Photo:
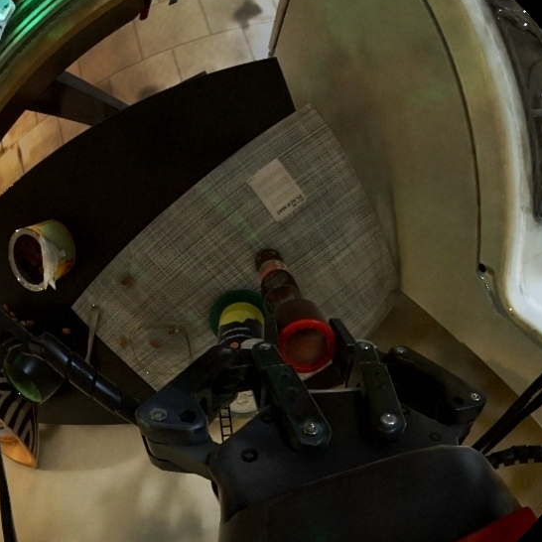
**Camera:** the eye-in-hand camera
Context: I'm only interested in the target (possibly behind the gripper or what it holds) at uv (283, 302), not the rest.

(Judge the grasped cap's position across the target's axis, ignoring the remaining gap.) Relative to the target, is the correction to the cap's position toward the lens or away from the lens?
Toward the lens
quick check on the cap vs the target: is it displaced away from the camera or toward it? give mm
away from the camera, 2.8 mm
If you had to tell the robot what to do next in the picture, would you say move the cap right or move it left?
I'd say move it left.
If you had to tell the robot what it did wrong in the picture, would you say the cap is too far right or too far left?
I'd say it's too far right.
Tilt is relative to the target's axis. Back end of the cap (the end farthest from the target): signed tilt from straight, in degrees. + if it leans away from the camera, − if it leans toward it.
-7.7°
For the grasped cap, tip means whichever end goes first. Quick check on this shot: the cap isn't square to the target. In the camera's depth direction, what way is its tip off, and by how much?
Away from the camera, 7.7°
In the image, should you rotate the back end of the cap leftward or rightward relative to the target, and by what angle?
Rightward, 2.0°
